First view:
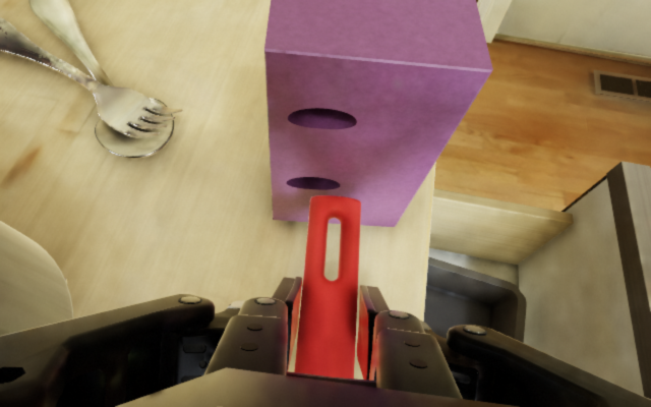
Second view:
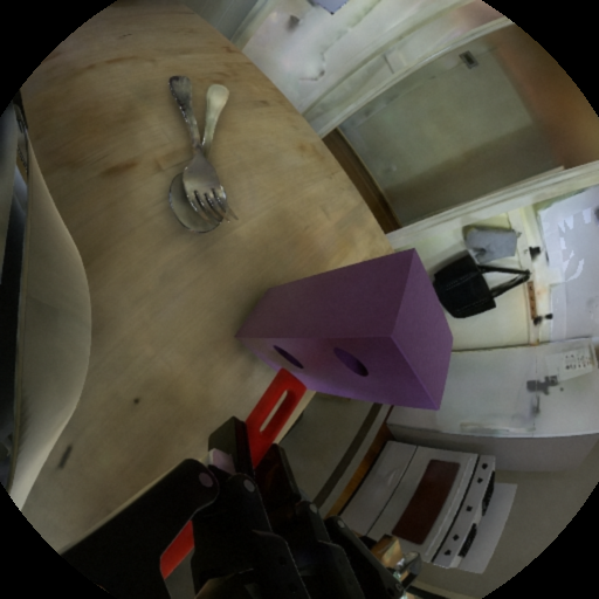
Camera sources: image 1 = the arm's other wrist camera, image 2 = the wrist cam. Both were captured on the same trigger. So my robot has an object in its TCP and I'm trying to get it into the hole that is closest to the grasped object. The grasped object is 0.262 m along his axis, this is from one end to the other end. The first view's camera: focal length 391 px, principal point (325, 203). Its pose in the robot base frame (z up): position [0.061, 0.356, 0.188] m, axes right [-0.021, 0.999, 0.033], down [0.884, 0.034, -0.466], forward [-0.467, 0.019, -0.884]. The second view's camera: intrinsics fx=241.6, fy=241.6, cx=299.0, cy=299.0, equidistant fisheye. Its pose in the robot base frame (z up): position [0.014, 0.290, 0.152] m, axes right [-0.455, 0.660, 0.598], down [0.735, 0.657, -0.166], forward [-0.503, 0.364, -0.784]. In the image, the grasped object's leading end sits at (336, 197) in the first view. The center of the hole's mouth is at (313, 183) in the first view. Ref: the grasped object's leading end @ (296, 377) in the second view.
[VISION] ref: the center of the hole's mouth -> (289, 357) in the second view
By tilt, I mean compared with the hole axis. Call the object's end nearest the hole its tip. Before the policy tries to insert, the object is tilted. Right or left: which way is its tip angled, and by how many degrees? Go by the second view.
Right, 4.2 degrees
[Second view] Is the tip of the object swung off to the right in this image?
Yes.
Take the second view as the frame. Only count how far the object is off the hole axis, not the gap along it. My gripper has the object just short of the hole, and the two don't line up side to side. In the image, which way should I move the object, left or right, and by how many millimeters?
Left, 8.5 mm
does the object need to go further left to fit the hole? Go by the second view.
yes
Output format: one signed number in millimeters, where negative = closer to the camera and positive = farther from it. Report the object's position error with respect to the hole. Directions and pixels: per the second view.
5.2
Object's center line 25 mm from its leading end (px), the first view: (331, 253)
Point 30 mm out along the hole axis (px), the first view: (310, 248)
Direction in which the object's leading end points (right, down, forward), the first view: [0.08, -0.90, 0.43]
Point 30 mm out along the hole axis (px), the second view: (261, 405)
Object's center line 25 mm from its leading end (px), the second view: (271, 415)
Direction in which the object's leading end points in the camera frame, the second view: [0.52, -0.70, 0.49]
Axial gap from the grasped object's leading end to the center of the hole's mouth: 6.6 mm
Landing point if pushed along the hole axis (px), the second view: (301, 367)
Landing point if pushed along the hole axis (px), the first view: (336, 184)
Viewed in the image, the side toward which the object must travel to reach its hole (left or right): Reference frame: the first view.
Left
